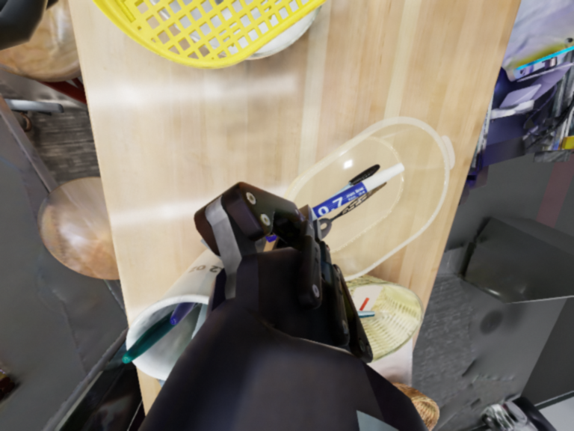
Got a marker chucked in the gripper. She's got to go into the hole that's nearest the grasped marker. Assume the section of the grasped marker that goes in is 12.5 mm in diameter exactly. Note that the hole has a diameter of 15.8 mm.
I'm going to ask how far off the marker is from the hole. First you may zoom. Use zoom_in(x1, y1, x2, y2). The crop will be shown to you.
zoom_in(190, 210, 290, 310)
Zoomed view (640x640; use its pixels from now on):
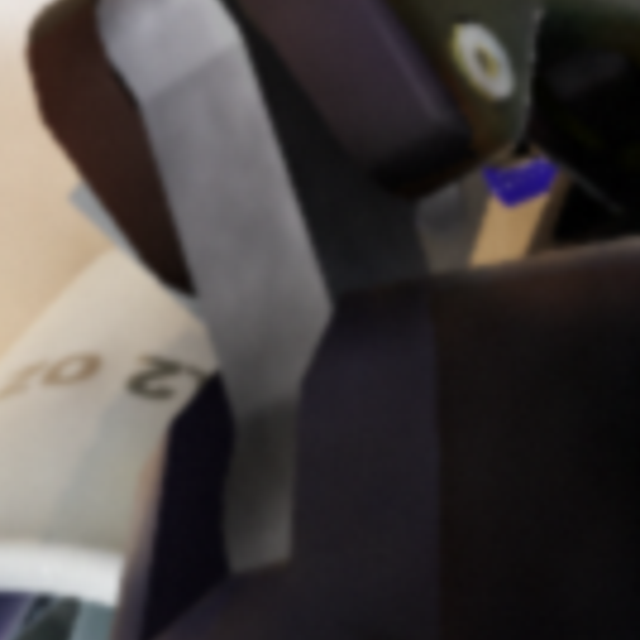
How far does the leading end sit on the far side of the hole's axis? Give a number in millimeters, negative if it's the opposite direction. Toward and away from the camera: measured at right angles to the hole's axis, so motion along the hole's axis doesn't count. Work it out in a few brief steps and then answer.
Leading end at (500, 180), hole at (431, 189)
Gap along the axis ≈ 16.3 mm
Pushed straight in, it lands at (424, 217)
Its miss has a component of 18.3 px toward the camera
Scale that way ≈ 3.33 px/mm
Offset = 18.3 / 3.33 = 5.5 mm
Answer: -5.5
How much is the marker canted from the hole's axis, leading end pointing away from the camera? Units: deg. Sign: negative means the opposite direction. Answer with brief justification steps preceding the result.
If it were straight, the marker would be seen about 60° from end-on
It's seen about 64° from end-on
Its tail end leans 64 - 60 = 4° away from the camera, so its leading end points toward the camera
Answer: -4
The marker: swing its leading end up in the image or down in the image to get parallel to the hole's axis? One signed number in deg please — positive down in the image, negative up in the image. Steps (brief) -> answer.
Leading end at (500, 180)
10 mm back along its center line: (550, 154)
If it were straight, that would be at (549, 156)
The difference has a component of 2.3 px up in the image
At about 6.26 px/mm, that's 2.3 / 6.26 = 0.4 mm
Its tail end leans asin(0.4 / 10) = 2° that way, so its leading end points down in the image
Answer: -2
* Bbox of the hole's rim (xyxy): [400, 147, 461, 232]
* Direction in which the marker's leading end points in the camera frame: [-0.83, 0.47, 0.29]
